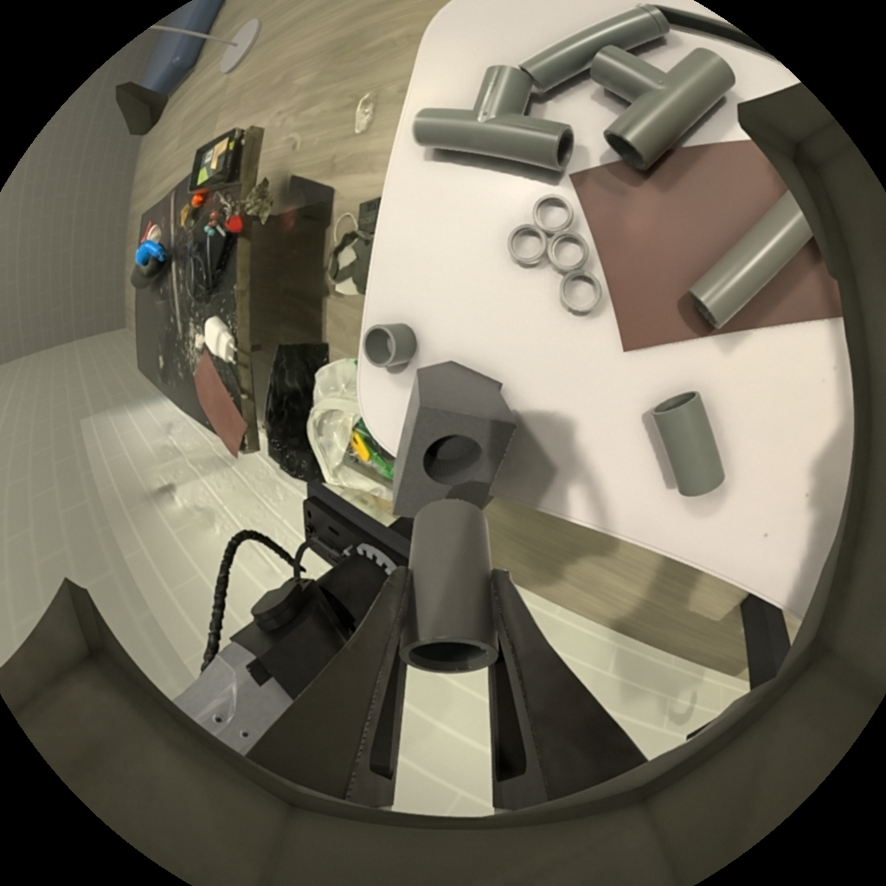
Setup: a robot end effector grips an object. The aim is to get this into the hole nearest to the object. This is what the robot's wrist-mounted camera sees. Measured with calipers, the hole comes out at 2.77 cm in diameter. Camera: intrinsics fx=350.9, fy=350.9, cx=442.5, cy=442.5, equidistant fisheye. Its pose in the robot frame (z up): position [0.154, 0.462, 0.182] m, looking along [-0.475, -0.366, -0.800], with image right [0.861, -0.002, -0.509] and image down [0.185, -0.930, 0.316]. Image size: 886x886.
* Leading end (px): (450, 525)
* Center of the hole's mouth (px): (453, 461)
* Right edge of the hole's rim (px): (483, 455)
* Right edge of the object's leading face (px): (487, 521)
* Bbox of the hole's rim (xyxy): [423, 434, 483, 485]
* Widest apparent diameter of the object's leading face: 73 px
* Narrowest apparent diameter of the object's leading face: 50 px
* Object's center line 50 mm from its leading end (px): (448, 657)
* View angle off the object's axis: 46 degrees
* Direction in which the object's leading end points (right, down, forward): [0.02, -0.54, 0.84]
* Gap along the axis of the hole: 40.9 mm
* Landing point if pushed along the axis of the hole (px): (440, 459)

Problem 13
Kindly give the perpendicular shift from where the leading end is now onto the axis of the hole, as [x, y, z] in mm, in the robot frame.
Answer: [4.7, -1.2, -3.7]

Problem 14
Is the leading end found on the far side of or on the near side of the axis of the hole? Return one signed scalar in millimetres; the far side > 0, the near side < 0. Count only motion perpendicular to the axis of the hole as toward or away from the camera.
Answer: -2.2

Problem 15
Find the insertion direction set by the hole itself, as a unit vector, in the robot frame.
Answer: [-0.58, 0.19, -0.79]

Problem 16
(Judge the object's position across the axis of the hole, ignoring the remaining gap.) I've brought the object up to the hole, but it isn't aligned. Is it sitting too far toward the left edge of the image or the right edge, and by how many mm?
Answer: The left edge, 5.7 mm

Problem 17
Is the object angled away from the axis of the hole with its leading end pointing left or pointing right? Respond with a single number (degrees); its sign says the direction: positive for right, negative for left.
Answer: 7

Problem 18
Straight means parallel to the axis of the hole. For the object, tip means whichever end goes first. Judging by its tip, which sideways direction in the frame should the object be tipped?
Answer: Left

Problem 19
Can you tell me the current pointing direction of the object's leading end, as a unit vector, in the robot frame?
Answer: [-0.48, 0.19, -0.86]
